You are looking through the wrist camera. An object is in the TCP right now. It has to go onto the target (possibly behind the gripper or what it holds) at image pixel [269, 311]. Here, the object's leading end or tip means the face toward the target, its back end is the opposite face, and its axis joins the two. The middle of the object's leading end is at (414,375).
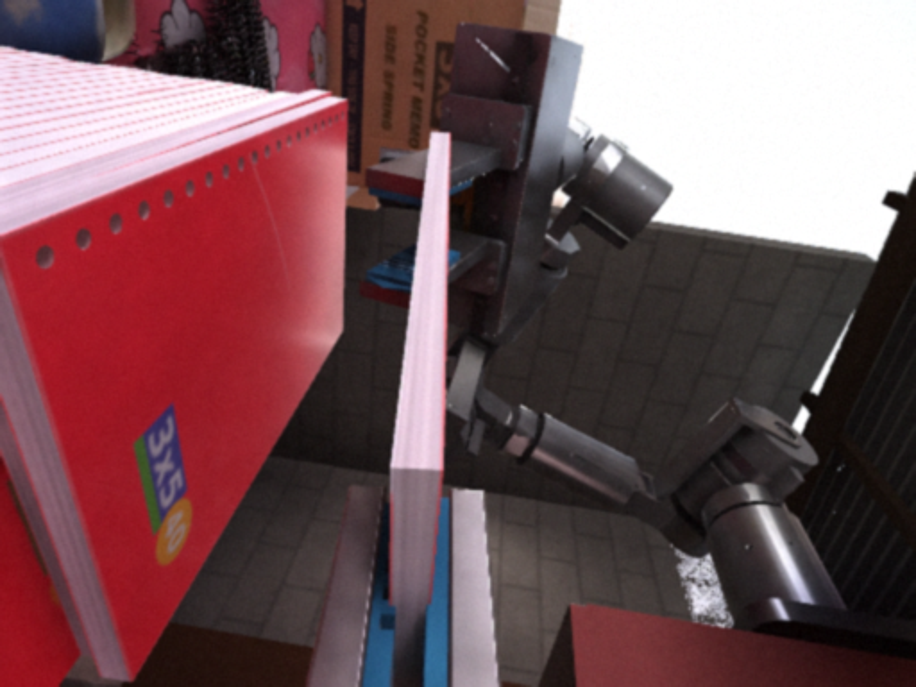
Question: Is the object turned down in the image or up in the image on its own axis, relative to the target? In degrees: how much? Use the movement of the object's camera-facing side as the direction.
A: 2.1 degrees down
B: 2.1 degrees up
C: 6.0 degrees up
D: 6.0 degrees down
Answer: D
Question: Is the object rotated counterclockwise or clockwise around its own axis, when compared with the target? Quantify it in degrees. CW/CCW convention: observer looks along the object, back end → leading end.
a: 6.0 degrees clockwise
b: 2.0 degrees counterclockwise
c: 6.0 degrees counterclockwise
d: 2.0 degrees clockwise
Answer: c
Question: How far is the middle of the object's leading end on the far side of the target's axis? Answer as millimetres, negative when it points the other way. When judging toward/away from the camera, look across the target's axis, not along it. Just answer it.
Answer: 5.4
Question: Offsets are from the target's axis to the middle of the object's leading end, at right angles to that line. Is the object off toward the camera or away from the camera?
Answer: away from the camera
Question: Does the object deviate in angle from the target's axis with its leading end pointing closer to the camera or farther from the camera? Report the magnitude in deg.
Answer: 4.2 degrees closer
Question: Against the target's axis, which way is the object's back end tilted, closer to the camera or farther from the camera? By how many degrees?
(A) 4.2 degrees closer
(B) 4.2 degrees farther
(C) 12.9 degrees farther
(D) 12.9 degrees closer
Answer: B
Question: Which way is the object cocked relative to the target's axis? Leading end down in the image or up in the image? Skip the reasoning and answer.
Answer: down
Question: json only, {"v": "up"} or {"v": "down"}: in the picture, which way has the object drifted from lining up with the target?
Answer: {"v": "down"}
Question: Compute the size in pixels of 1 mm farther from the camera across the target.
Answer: 1.6
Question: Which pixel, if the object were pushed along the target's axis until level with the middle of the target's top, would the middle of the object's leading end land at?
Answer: (271,351)
